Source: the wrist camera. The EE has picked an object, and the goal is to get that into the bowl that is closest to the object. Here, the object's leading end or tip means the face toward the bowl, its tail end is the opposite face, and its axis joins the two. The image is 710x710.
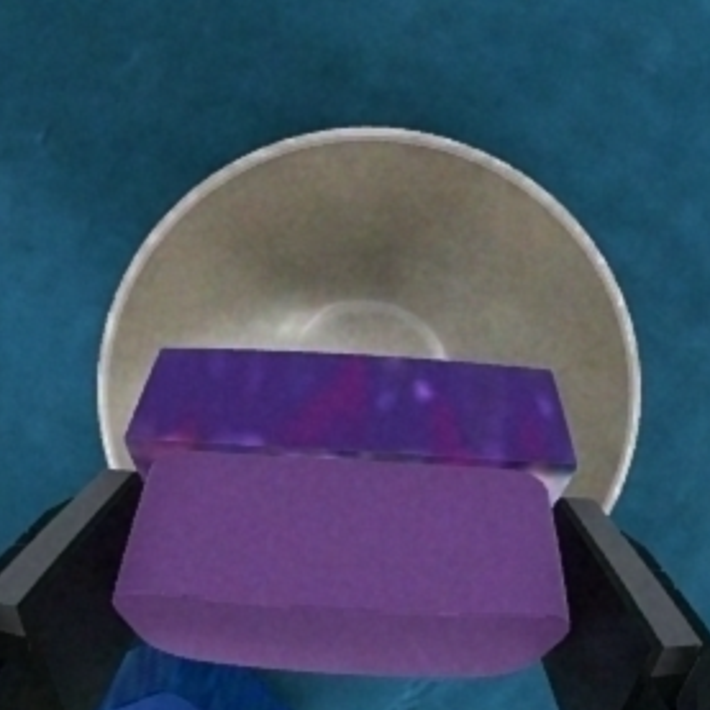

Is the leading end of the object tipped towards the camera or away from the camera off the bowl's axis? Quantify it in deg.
32° towards
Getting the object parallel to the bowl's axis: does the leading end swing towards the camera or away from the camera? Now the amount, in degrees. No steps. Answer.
32° away
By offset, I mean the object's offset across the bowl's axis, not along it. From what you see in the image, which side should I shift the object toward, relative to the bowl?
The right
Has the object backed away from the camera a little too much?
No
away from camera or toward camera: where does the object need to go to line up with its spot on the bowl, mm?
away from camera, 5 mm
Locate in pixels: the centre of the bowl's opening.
(368, 427)
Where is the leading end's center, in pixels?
(352, 423)
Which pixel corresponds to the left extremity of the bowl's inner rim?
(105, 414)
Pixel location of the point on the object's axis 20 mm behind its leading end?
(346, 524)
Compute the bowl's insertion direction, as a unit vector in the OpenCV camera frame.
[0.05, -0.36, 0.93]
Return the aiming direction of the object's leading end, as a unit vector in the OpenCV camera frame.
[0.06, -0.79, 0.61]
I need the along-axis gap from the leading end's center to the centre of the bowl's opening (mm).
16
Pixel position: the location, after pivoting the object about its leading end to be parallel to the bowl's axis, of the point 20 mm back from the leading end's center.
(347, 466)
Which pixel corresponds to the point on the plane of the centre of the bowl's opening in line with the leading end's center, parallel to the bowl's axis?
(355, 400)
